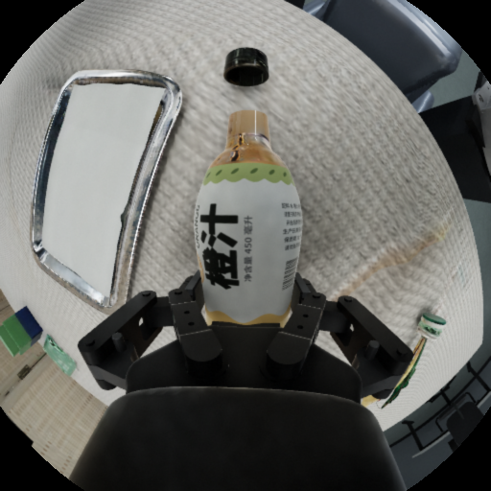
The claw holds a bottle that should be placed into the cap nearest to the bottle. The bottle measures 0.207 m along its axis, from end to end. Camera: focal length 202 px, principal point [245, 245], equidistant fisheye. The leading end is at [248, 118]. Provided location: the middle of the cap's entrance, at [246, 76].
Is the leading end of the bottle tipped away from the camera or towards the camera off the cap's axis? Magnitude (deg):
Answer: Away, 4°

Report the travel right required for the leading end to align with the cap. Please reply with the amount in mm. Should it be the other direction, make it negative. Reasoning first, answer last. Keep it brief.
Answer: Leading end at [248, 118], cap at [246, 76]
Gap along the axis ≈ 33.5 mm
Pushed straight in, it lands at [248, 78]
Its miss has a component of 2.6 px right
Scale that way ≈ 1.43 px/mm
Offset = 2.6 / 1.43 = 1.8 mm
Answer: -1.8
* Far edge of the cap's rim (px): [246, 85]
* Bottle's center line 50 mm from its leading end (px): [248, 189]
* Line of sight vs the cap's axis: 58°
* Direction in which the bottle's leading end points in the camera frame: [0.00, -0.98, -0.19]
